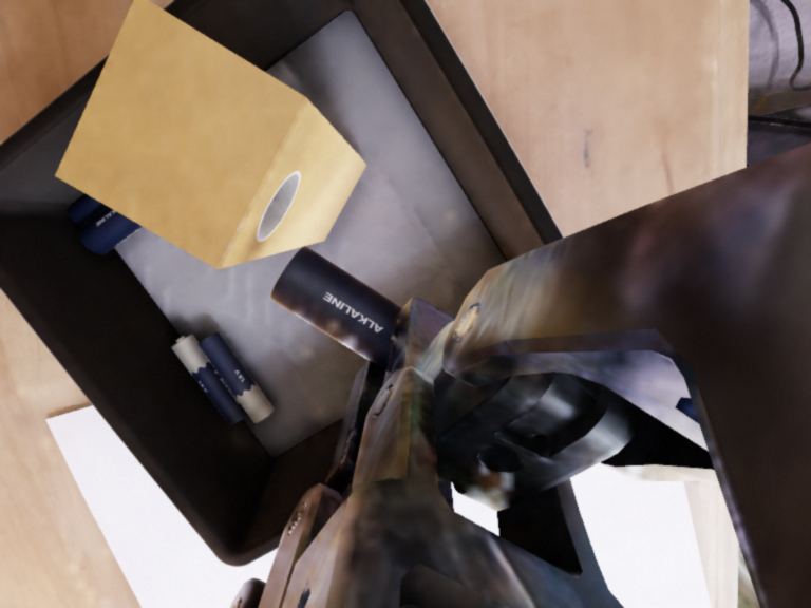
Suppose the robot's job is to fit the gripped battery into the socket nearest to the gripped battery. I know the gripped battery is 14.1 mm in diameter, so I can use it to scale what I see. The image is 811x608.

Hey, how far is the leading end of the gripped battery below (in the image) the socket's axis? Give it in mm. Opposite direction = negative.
11.6
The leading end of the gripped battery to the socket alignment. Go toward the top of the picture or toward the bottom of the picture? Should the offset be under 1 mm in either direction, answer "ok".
up
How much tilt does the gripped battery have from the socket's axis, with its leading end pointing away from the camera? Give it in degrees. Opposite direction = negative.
-2
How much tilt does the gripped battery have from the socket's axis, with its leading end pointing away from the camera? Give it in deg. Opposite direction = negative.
-2
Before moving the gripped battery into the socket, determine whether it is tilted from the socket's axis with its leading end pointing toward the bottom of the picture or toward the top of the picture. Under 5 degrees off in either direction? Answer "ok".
ok
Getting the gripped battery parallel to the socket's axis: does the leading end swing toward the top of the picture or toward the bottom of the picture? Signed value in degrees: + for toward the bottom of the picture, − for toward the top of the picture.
2
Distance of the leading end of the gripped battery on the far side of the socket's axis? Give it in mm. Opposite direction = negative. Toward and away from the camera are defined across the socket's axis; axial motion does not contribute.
-2.3
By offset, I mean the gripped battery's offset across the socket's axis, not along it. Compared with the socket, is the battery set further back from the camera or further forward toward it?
Further forward
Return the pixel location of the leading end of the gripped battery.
[287, 271]
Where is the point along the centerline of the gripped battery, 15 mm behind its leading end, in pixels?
[344, 308]
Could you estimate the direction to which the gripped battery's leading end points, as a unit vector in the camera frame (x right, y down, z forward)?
[-0.84, -0.54, -0.11]
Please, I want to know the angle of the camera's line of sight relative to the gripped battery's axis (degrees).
83
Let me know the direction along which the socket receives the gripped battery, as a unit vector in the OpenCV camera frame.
[-0.86, -0.51, -0.07]
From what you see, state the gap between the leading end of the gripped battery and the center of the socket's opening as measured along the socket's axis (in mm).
9.1
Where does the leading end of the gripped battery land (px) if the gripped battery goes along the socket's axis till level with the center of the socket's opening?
[250, 250]
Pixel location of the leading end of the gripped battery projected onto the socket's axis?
[314, 227]
